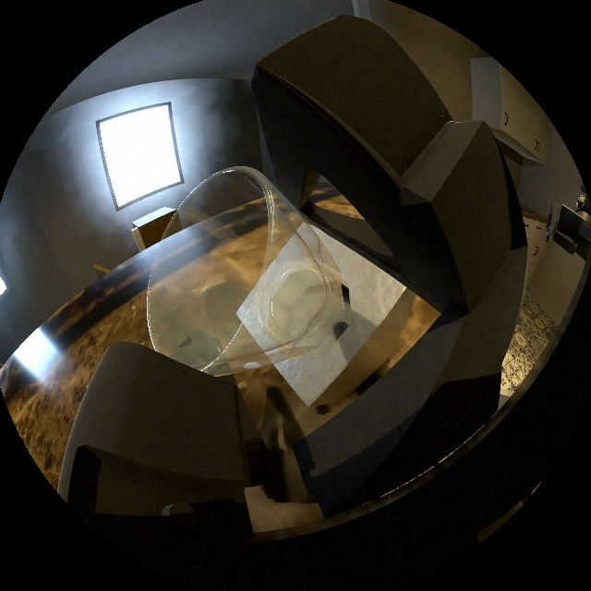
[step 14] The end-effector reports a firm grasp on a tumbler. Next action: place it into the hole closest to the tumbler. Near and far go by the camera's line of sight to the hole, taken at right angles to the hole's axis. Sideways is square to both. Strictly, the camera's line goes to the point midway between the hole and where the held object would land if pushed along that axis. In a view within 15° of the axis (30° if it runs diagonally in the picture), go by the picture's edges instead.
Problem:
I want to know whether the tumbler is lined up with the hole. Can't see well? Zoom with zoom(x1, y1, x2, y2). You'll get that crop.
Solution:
zoom(100, 90, 400, 390)
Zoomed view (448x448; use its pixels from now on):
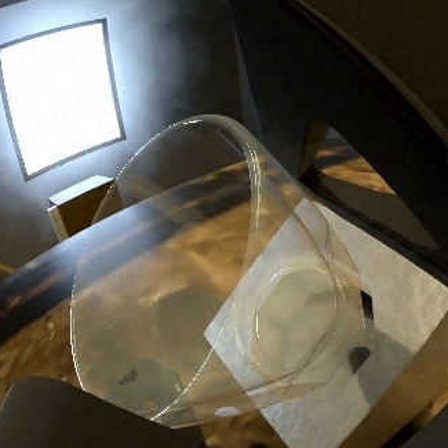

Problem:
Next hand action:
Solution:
Swing the tumbler's rear end 6° up in the image and 7° away from the camera, pivoting on its leading end. Move the tumbler 4 mm down in the image and 5 mm away from the camera. Then guide it straight in.

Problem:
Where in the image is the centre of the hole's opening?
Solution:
(306, 329)

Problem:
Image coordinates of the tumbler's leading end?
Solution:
(299, 316)

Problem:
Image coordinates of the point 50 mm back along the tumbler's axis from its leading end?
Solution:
(218, 287)

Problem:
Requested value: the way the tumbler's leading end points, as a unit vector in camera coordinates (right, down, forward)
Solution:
[0.51, 0.19, 0.84]

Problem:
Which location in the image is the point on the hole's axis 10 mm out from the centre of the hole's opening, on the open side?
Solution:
(295, 323)

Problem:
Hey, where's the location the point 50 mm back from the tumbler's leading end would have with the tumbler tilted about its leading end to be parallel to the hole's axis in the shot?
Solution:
(216, 266)

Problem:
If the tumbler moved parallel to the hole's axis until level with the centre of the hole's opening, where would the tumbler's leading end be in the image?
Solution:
(318, 327)
